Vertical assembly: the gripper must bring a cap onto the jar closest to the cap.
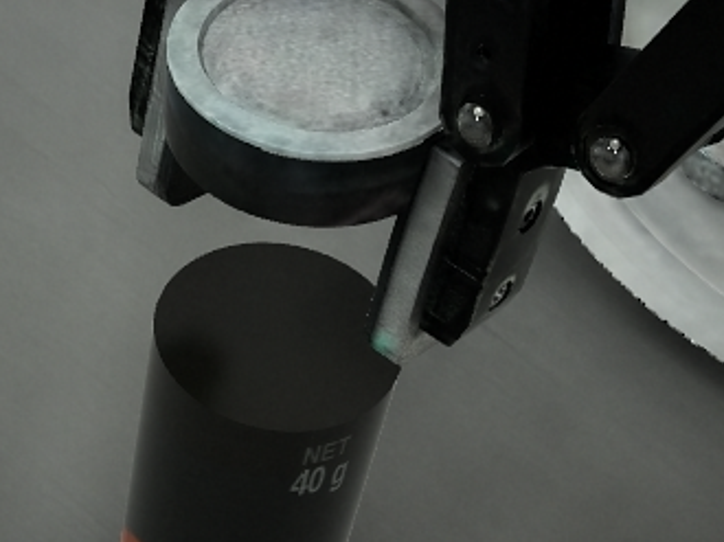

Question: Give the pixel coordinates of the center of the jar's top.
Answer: (280, 332)
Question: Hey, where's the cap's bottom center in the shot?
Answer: (312, 123)
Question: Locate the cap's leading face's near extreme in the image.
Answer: (289, 224)
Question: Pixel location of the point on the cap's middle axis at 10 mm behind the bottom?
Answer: (318, 66)
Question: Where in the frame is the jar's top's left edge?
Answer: (154, 304)
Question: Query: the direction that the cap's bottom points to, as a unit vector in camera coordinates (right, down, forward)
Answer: [-0.12, 0.70, 0.71]
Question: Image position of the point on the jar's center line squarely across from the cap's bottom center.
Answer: (333, 96)
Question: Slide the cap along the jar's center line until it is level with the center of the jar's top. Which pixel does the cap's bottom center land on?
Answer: (260, 359)
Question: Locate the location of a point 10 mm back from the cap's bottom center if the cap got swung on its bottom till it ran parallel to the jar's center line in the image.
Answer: (325, 67)
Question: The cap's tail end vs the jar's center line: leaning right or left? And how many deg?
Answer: 4.6° left
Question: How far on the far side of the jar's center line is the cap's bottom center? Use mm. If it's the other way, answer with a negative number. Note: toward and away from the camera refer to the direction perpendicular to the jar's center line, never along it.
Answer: -6.6
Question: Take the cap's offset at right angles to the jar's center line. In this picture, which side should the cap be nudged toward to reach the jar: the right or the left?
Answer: It should be nudged toward the right.
